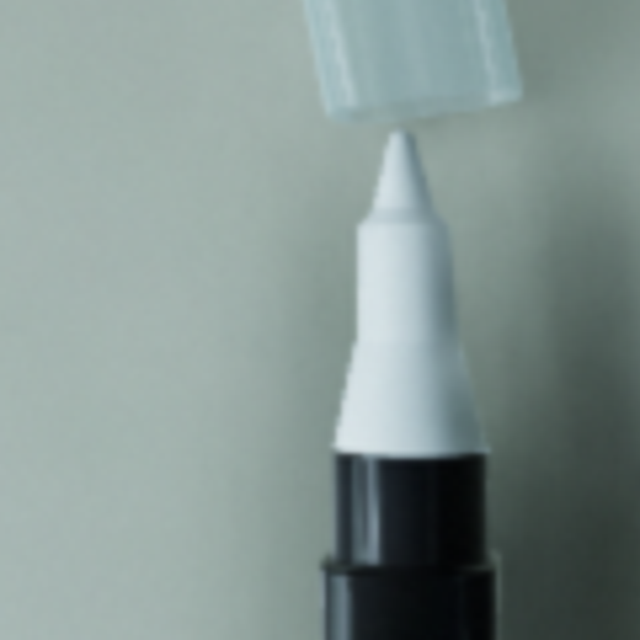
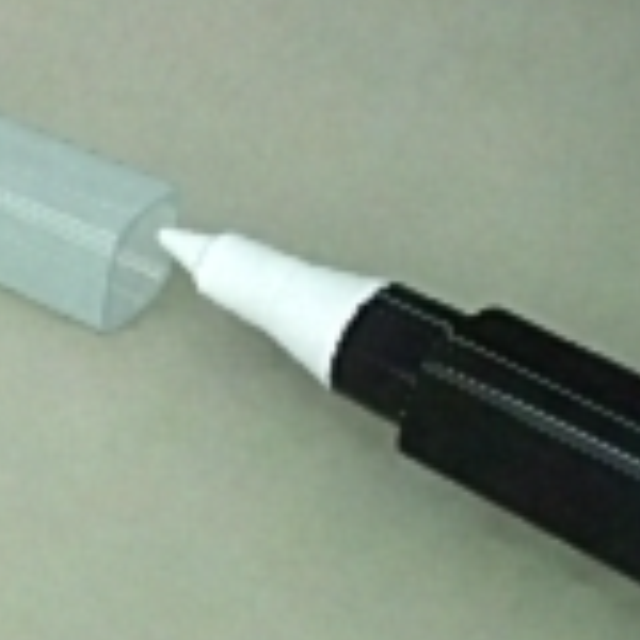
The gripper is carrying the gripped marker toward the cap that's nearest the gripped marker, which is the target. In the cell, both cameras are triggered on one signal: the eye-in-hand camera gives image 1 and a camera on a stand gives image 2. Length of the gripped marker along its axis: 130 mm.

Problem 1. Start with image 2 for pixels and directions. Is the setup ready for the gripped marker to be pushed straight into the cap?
No. Swing the gripped marker's rear end 4 degrees up in the image and 7 degrees away from the camera, pivoting on its leading end. Move the gripped marker 2.3 mm down in the image and 3.2 mm away from the camera. Then guide it straight in.
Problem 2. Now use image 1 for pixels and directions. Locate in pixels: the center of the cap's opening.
(427, 106)
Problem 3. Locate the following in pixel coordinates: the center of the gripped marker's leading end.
(401, 127)
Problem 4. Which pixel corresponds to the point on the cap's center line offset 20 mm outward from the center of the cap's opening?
(487, 457)
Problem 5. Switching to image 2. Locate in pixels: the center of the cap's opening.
(143, 260)
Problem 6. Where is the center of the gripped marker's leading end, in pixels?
(158, 232)
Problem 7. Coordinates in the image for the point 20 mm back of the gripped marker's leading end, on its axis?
(401, 356)
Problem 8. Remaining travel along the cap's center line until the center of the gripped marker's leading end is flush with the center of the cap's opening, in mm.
1.4 mm
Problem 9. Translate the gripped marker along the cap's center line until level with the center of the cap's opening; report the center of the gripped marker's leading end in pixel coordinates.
(141, 225)
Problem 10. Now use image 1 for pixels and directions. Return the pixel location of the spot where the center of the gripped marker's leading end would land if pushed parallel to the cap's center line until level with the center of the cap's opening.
(396, 102)
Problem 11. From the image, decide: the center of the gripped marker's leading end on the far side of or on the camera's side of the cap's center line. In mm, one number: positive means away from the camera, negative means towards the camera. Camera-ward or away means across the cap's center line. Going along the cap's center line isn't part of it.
-3.6
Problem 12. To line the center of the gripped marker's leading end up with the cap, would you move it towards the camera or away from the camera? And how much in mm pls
3.6 mm away
